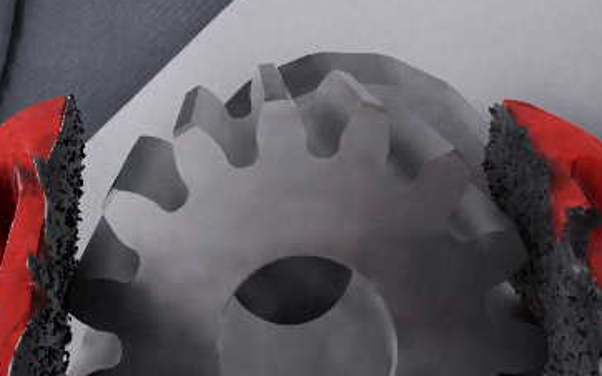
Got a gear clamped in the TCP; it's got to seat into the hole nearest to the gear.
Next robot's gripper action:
Tilt the gear's rear end 13.2 degrees to the left and 23.2 degrees toward the top of the picture, pivoting on its leading end. Move the gear 5 mm to the right and 4 mm toward the top of the picture. Then push it straight in.
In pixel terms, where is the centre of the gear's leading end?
(287, 253)
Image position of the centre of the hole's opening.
(342, 229)
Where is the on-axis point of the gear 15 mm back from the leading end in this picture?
(297, 302)
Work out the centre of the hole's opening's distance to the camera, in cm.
12.4 cm
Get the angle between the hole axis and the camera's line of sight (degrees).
11.1
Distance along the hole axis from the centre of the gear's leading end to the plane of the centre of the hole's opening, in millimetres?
Unclear when looking along the axis: probably 2 to 16 mm. A look from the side would help.
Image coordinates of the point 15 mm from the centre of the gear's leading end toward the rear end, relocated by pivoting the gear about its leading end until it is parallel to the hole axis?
(257, 235)
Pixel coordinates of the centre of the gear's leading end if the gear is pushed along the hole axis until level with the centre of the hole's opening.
(304, 263)
